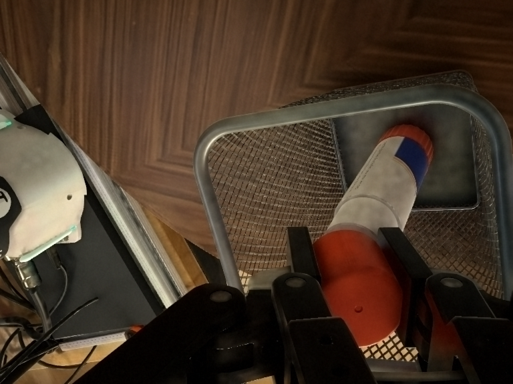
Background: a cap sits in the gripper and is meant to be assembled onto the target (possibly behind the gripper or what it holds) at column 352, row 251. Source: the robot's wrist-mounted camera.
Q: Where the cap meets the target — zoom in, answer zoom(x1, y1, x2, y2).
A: zoom(270, 170, 420, 320)
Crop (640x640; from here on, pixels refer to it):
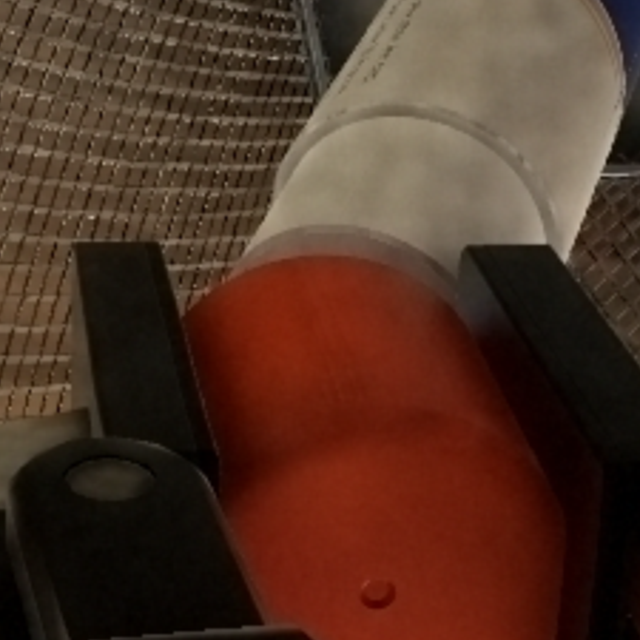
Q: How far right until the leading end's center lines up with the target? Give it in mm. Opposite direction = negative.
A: +0.3
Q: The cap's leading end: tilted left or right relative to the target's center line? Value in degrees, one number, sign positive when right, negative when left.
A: -20
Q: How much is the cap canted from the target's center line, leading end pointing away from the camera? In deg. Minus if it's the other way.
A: +17
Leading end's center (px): (314, 413)
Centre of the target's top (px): (352, 348)
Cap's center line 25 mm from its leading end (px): (375, 587)
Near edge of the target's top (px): (407, 241)
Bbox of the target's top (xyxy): [217, 224, 496, 467]
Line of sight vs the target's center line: 36 deg
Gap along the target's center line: 10.6 mm
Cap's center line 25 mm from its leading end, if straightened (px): (209, 615)
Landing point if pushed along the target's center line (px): (351, 341)
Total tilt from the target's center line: 26 deg
